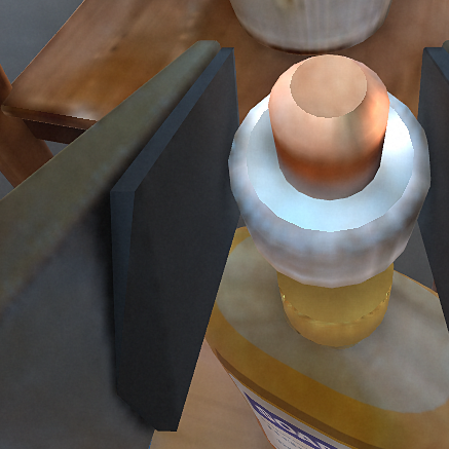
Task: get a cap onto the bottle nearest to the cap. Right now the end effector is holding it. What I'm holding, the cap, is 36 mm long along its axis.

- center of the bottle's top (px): (334, 265)
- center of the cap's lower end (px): (330, 203)
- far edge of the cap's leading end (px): (328, 129)
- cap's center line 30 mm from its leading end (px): (328, 112)
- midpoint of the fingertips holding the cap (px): (329, 126)
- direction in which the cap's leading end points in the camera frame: [0.04, 0.44, 0.90]
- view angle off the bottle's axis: 25°
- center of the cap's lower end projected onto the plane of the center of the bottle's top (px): (331, 258)
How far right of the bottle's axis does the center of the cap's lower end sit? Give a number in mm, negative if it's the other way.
-1
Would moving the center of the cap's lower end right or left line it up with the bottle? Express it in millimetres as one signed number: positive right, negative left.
1
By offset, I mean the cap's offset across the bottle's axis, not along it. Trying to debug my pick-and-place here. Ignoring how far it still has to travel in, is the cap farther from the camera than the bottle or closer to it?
Farther
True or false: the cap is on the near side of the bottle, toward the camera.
False
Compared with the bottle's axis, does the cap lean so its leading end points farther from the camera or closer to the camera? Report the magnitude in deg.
farther, 9°
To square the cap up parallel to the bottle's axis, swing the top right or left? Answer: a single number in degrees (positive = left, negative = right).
0
